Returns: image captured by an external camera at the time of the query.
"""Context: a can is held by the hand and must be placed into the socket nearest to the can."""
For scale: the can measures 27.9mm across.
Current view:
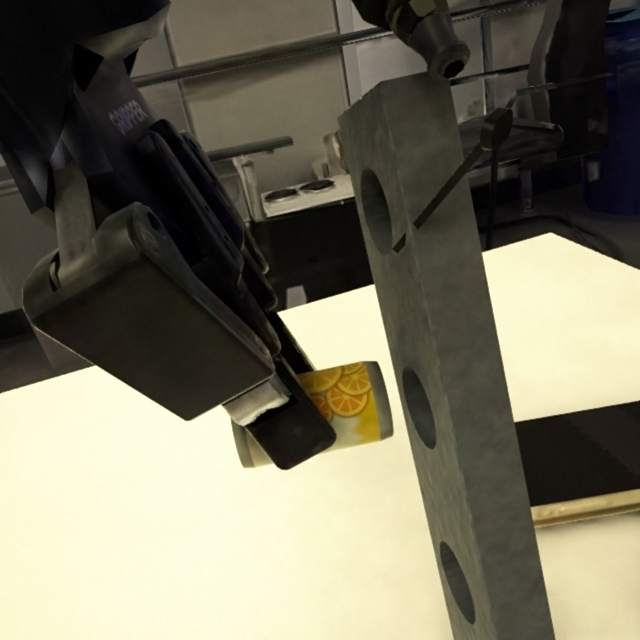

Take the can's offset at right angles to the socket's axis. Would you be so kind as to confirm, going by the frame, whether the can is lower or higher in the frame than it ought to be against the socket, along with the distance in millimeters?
Higher, 6 mm

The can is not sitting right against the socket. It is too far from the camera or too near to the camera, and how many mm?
Too far from the camera, by 3 mm.

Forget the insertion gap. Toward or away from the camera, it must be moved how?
Toward the camera

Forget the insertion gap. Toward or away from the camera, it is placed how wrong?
Too far away from the camera

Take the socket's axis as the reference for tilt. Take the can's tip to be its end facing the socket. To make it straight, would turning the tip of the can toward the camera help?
No

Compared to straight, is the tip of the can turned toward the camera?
Yes

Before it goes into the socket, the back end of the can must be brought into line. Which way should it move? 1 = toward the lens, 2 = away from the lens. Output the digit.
1

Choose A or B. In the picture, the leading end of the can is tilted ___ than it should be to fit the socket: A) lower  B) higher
A
